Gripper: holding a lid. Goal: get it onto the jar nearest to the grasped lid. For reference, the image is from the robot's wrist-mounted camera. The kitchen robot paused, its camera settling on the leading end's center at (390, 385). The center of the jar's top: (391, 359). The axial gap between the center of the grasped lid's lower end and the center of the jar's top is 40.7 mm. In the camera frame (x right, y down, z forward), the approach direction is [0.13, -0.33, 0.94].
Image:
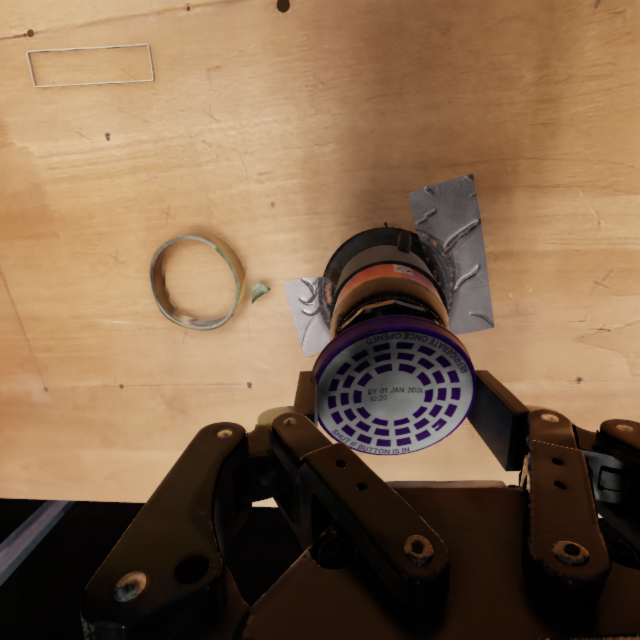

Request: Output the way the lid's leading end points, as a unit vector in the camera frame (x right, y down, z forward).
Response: [0.00, -0.49, 0.87]
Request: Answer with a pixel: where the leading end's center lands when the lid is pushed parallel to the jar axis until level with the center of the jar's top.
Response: (387, 346)
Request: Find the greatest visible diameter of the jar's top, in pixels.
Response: 118 px
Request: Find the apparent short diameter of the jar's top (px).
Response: 105 px
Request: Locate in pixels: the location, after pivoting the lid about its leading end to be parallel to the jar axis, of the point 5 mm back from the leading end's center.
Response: (390, 391)
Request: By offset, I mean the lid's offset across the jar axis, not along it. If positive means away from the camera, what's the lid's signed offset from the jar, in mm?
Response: -7 mm
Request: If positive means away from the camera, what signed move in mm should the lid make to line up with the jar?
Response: +7 mm
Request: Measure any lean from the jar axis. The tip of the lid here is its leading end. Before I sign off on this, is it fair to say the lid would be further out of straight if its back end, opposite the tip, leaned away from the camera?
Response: Yes
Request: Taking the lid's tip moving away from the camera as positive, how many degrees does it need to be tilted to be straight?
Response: 11°
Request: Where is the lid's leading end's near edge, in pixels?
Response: (385, 315)
